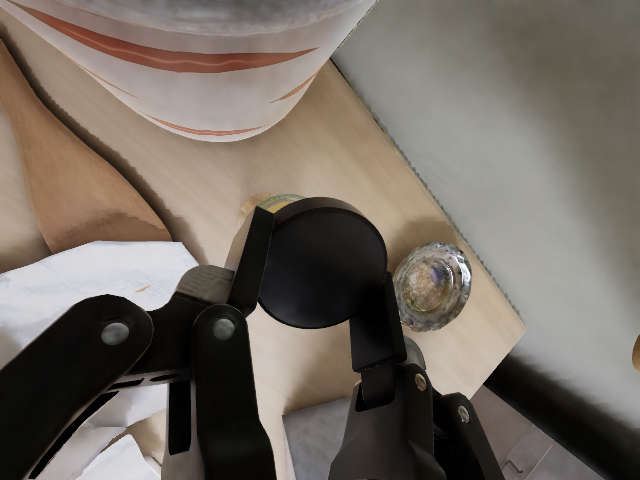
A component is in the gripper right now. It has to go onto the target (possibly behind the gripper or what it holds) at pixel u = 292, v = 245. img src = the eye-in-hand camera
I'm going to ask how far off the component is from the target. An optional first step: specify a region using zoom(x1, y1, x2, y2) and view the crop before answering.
zoom(210, 110, 440, 340)
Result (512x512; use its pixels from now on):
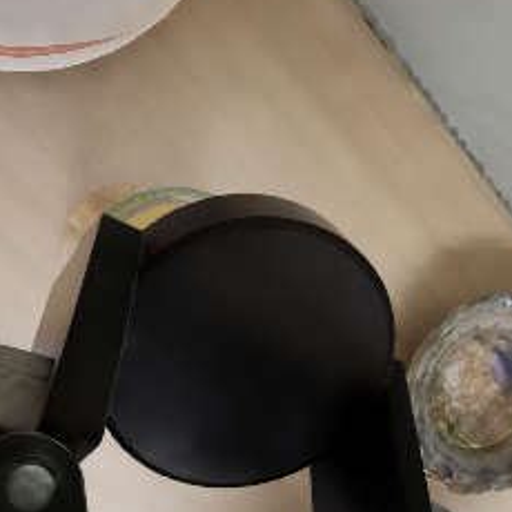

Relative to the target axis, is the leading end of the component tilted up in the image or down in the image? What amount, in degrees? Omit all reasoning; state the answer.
14° up

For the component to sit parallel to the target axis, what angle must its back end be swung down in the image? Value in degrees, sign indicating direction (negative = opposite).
-14
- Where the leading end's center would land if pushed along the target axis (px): (202, 303)
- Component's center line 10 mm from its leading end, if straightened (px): (253, 346)

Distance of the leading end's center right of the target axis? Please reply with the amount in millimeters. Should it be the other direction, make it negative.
4.1

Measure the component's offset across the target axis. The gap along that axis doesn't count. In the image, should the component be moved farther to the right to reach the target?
No
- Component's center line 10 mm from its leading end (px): (248, 360)
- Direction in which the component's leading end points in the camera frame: [-0.22, -0.41, 0.89]
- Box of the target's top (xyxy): [74, 194, 282, 401]
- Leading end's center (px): (236, 331)
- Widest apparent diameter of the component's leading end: 286 px
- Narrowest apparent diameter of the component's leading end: 247 px
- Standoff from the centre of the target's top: 25.4 mm

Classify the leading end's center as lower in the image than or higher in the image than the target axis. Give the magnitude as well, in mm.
0.6 mm lower
